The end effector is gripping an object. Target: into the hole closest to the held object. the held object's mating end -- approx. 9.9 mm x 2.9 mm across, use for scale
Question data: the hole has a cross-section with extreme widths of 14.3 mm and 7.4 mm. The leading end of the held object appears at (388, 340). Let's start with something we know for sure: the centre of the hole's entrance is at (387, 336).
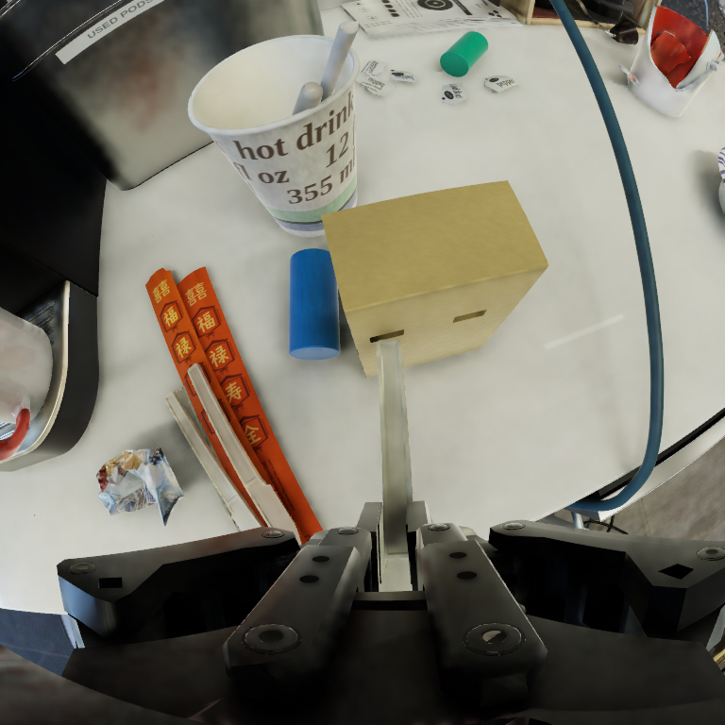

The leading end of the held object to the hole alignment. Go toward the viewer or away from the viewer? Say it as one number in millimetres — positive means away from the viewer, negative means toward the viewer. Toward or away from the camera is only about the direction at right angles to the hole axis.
4.8
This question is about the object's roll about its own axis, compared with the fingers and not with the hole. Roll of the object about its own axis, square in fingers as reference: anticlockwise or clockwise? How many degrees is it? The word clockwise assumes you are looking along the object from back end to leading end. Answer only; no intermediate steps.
Clockwise, 1°
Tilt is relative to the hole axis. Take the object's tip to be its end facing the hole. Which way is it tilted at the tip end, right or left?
right
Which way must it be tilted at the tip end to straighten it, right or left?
left
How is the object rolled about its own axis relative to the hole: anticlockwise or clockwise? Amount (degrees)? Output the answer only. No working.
Anticlockwise, 1°
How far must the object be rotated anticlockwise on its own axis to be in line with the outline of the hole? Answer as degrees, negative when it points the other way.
-1
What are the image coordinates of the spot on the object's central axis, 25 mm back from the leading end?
(392, 404)
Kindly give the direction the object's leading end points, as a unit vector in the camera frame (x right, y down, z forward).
[-0.05, -0.97, 0.23]
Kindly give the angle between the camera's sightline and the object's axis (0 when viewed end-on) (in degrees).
74°
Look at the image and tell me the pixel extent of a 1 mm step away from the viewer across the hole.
0.7
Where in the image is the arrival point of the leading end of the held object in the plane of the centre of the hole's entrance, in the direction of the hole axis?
(386, 332)
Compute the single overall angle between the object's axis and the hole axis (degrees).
11°
